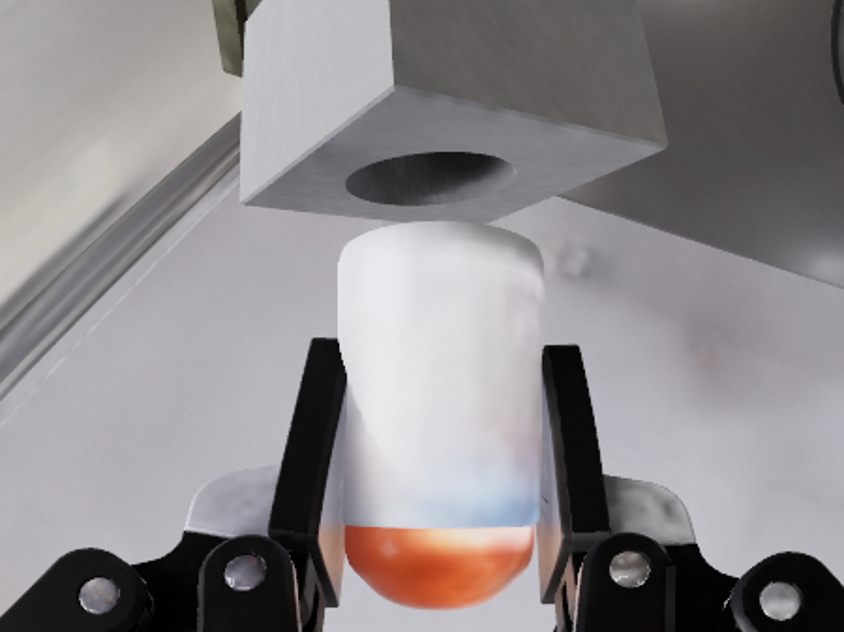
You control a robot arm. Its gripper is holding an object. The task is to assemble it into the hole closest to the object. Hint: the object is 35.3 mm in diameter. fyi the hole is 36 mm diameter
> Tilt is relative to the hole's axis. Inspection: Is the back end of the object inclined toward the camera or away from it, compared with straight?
The back end is inclined 10° toward the camera.
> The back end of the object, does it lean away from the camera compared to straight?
No
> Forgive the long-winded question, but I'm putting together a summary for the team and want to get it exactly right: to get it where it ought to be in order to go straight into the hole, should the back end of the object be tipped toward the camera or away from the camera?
Away
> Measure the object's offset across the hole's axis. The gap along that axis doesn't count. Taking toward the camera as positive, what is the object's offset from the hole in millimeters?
22 mm
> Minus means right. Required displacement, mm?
1 mm
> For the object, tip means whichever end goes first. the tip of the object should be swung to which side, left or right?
left
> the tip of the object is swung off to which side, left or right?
right
